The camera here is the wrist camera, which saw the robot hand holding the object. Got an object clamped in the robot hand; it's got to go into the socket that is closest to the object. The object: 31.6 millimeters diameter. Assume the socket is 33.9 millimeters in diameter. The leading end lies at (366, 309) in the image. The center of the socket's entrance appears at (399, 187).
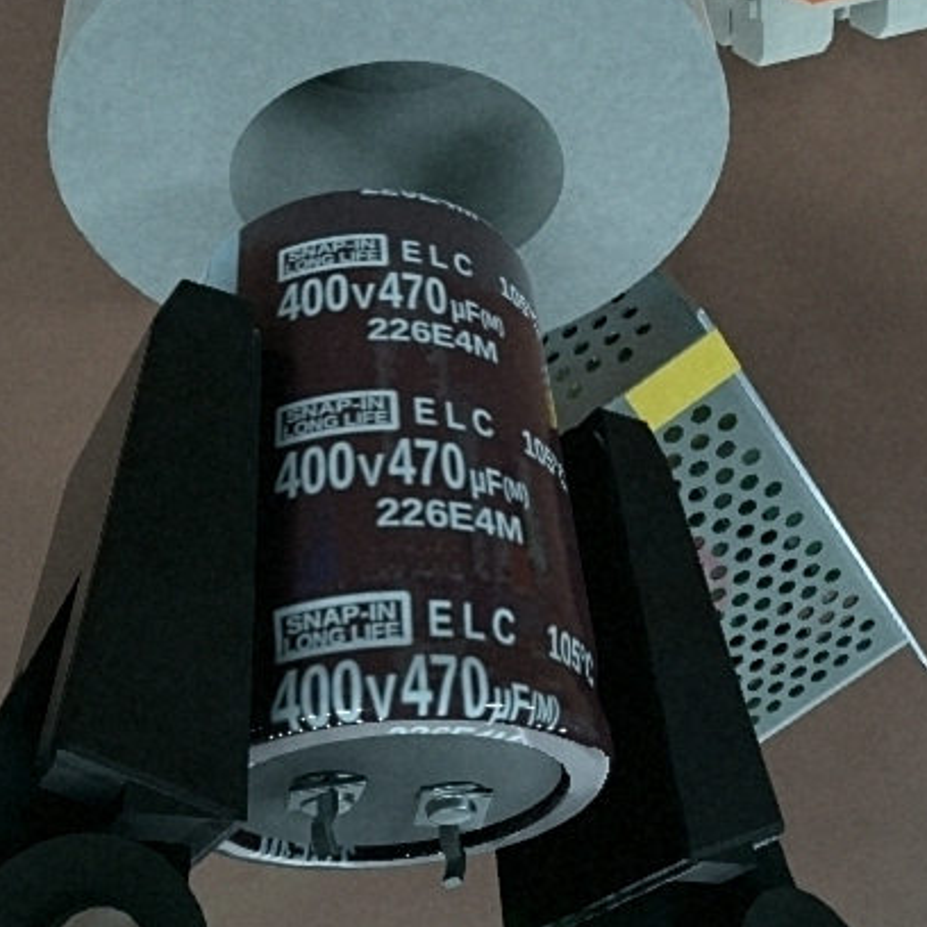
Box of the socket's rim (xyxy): [228, 61, 564, 286]
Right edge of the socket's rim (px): (563, 181)
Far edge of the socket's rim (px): (402, 286)
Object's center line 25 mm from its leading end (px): (377, 537)
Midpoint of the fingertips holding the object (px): (377, 431)
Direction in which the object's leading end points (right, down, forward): [-0.10, -0.78, 0.62]
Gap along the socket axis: 15.1 mm
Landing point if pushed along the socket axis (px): (361, 187)
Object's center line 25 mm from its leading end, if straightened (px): (376, 555)

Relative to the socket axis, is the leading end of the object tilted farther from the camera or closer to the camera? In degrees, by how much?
7.6 degrees farther

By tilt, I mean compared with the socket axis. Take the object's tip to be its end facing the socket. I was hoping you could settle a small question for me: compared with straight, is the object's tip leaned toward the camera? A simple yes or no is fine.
No

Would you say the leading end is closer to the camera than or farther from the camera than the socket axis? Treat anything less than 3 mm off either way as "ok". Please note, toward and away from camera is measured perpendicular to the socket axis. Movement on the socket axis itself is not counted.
ok
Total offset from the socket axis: 3.8 mm
